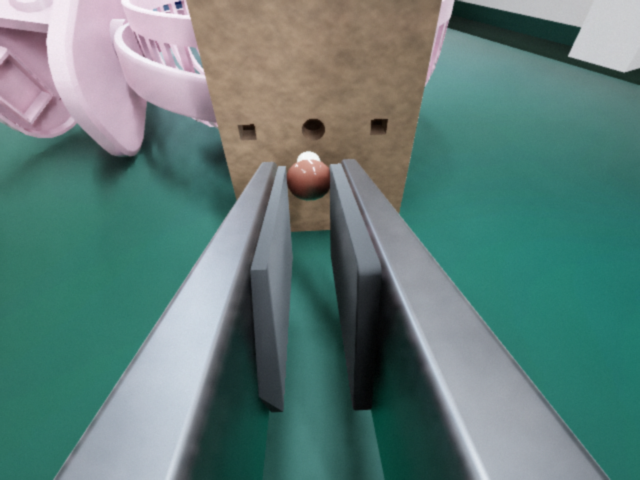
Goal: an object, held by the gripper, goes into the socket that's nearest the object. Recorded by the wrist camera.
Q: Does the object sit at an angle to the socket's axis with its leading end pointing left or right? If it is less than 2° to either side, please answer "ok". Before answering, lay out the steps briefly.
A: Leading end at (308, 162)
10 mm back along its center line: (309, 181)
If it were straight, that would be at (309, 182)
The difference has a component of 0.0 px right
At about 3.74 px/mm, that's 0.0 / 3.74 = 0.0 mm
Its tail end leans asin(0.0 / 10) = 0° that way
Final answer: ok
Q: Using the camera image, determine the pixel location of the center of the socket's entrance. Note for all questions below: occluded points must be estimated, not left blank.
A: (313, 129)
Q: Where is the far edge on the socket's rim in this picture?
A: (313, 140)
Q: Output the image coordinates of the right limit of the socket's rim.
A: (325, 129)
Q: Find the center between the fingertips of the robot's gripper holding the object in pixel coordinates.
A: (310, 213)
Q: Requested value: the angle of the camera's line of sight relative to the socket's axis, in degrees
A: 26
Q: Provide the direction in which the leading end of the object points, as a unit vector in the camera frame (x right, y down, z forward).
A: [-0.05, -0.70, 0.71]
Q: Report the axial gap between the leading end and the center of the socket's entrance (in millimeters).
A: 19.6
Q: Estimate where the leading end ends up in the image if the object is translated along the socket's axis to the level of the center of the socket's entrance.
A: (307, 130)
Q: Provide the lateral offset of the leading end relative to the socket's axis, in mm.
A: 2.1
